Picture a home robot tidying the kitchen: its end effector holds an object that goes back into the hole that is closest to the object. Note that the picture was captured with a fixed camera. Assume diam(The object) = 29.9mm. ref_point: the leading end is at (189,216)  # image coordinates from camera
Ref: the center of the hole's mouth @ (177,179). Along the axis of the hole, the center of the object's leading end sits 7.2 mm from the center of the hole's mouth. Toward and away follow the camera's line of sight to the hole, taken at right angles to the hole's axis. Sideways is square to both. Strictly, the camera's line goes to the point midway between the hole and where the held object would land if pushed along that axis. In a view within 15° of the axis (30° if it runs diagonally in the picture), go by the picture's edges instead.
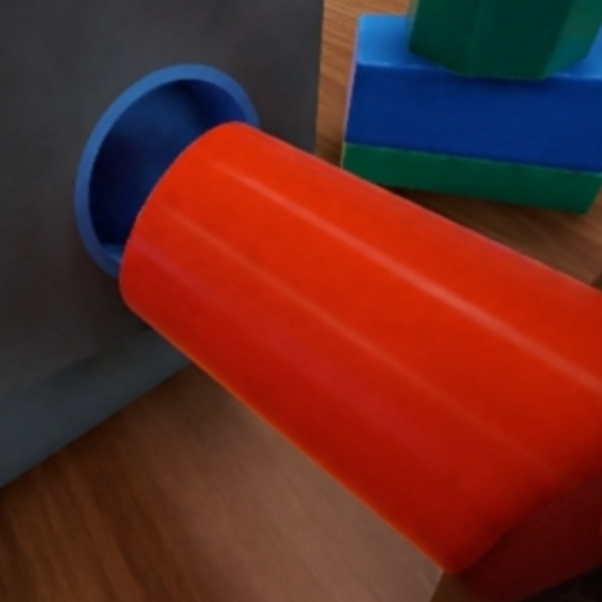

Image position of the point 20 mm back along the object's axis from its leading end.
(329,306)
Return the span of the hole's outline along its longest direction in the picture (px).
203
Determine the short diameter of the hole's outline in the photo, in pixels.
151
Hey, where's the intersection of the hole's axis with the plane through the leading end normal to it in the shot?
(209,195)
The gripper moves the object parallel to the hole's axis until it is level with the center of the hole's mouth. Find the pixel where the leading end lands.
(158,198)
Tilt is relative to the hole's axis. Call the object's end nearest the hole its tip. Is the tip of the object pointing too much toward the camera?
Yes
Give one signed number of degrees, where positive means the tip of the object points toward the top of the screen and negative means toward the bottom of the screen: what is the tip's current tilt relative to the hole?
3
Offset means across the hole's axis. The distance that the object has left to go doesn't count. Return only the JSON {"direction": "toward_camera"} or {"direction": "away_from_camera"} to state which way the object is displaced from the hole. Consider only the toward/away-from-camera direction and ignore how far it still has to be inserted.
{"direction": "toward_camera"}
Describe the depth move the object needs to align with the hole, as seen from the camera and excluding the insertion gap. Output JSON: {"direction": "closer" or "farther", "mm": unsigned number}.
{"direction": "farther", "mm": 1}
